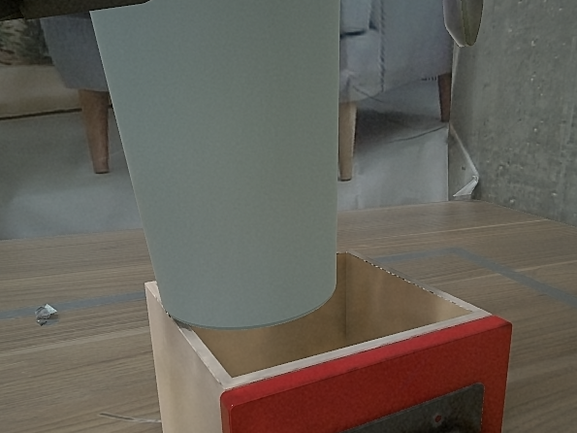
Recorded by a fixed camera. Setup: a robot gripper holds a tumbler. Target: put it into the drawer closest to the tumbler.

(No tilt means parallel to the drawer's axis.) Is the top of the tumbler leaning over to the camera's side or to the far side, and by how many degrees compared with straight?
To the camera's side, 4 degrees.

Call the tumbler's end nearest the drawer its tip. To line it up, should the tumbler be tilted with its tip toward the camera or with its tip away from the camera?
Tilt it 4° with its tip toward the camera.

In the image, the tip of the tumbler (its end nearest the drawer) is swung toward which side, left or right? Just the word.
right

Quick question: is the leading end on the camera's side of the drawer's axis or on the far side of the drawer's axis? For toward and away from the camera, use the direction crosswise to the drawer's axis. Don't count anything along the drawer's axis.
Camera's side

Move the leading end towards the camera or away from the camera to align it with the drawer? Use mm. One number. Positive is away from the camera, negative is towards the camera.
+2.2

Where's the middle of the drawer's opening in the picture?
[305, 297]

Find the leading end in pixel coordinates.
[251, 290]

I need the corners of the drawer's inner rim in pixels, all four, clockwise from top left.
[155, 283], [346, 252], [475, 314], [231, 379]

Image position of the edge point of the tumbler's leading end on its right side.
[335, 283]

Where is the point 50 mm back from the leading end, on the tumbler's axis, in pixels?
[238, 173]

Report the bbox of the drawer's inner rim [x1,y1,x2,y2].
[155, 252, 475, 379]

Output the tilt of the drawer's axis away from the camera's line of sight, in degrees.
69°

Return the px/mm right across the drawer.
2.3

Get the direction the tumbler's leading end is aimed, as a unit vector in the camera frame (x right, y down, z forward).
[0.02, 0.92, 0.39]

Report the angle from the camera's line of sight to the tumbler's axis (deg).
66°

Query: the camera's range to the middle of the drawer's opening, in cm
24.0 cm

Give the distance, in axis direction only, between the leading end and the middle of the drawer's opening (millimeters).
5.3 mm

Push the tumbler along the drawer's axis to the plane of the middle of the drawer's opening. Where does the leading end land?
[252, 302]
